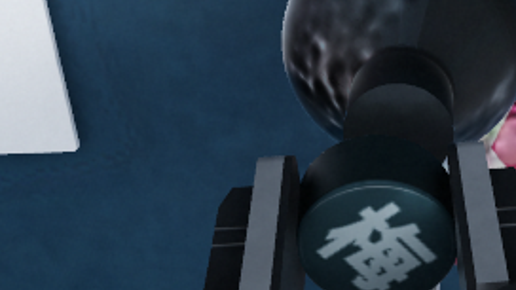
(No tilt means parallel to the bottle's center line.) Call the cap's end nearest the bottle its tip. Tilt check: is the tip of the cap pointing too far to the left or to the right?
left
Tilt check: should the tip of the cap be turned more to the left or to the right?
right
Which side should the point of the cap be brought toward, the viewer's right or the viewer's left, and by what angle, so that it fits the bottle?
The viewer's right, 5°
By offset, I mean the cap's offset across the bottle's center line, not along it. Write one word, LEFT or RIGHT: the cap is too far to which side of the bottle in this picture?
LEFT
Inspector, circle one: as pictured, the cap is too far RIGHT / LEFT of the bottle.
Left
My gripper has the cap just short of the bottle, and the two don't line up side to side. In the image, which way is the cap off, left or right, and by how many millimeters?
Left, 3 mm
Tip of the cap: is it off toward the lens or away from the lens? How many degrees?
Toward the lens, 6°
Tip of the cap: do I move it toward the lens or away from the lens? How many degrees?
Away from the lens, 6°
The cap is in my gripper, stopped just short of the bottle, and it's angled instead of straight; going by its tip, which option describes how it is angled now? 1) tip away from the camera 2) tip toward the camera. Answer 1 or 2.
2
